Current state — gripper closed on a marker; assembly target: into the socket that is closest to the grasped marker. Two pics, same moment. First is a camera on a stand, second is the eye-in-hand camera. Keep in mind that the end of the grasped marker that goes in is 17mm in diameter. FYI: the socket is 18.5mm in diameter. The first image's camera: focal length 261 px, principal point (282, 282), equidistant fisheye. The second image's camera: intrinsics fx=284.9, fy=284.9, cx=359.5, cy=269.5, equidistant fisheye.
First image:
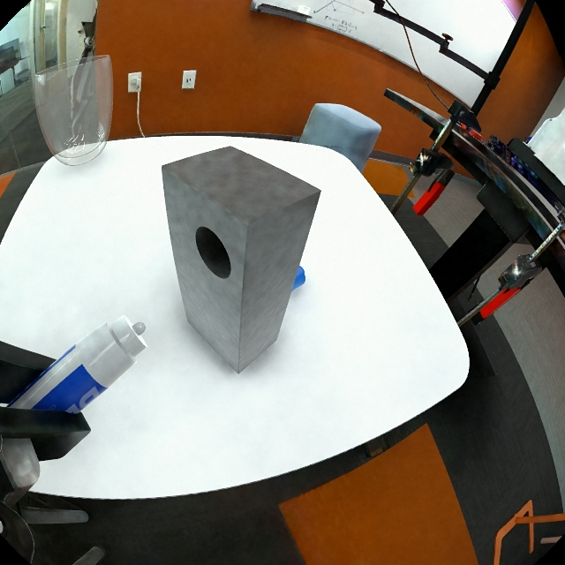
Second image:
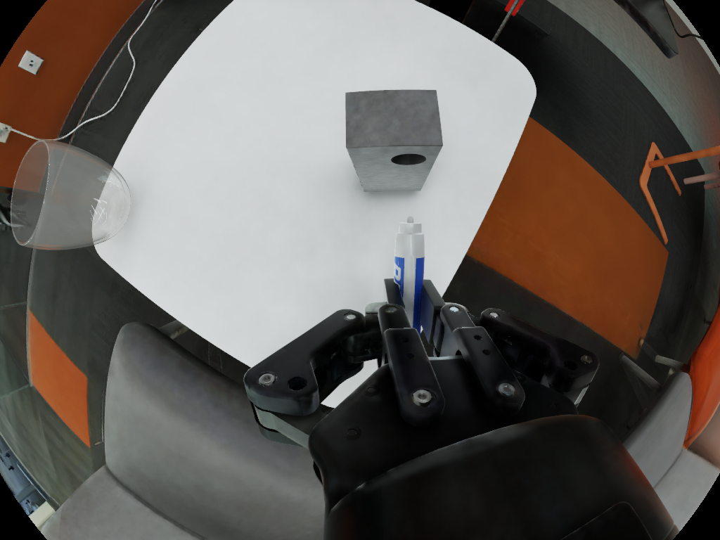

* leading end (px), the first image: (144, 324)
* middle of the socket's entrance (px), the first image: (212, 253)
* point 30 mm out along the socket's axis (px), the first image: (130, 303)
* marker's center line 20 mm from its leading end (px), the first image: (97, 361)
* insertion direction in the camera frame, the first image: [0.65, -0.50, 0.57]
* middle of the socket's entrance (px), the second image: (408, 159)
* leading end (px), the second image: (410, 216)
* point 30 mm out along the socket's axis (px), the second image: (411, 215)
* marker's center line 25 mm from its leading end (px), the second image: (409, 261)
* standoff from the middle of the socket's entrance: 28.9 mm
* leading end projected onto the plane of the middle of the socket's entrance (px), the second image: (408, 166)
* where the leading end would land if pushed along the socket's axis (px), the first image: (214, 278)
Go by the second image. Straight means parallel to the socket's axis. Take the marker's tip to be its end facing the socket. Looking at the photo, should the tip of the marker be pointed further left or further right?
It should be pointed further left.
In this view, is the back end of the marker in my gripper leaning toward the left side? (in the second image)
Yes
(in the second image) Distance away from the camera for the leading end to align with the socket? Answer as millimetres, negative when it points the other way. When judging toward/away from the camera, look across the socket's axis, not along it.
-11.6
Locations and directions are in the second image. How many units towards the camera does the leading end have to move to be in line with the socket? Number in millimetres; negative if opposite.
11.6
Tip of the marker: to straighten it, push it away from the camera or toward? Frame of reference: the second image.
Away
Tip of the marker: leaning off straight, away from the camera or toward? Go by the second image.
Toward
